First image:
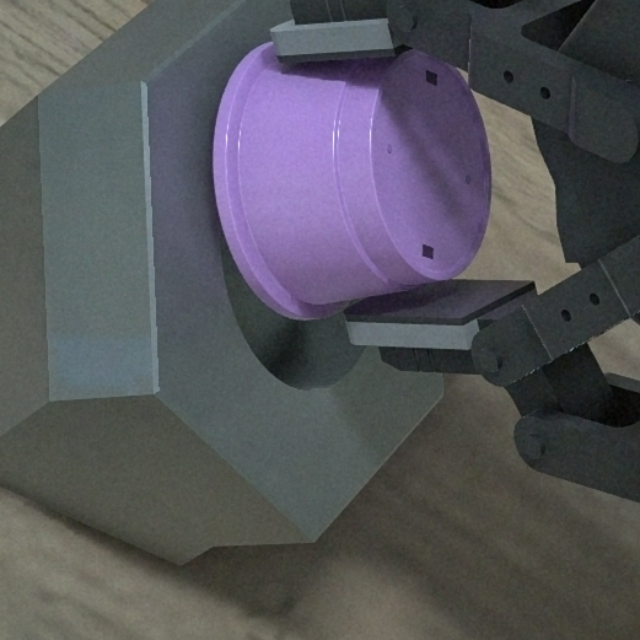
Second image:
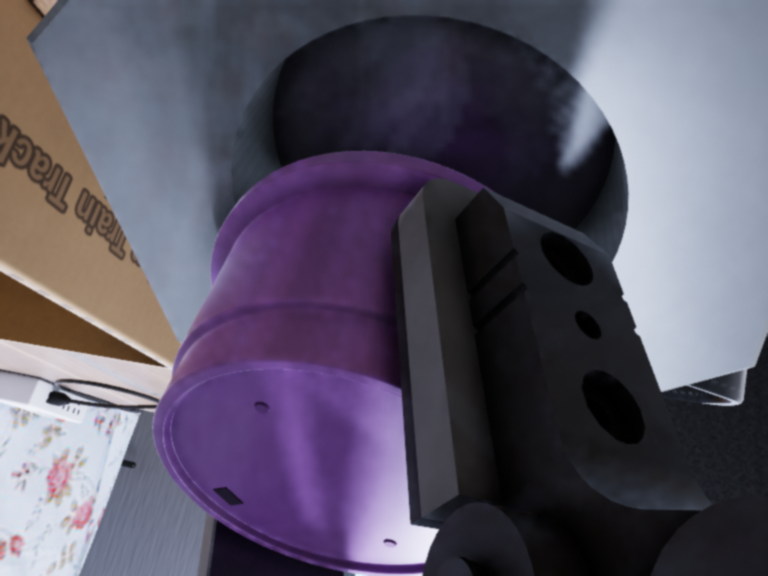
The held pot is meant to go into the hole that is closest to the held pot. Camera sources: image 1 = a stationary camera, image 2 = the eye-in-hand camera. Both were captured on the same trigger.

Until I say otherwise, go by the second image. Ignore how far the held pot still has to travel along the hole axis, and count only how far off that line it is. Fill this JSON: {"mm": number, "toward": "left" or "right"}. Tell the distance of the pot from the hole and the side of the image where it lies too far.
{"mm": 1.9, "toward": "left"}

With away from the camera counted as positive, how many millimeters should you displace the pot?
-16.2 mm

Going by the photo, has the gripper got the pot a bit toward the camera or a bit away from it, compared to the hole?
A bit away from the camera, 16.2 mm.

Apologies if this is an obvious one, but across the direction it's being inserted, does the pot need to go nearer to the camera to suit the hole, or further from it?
nearer
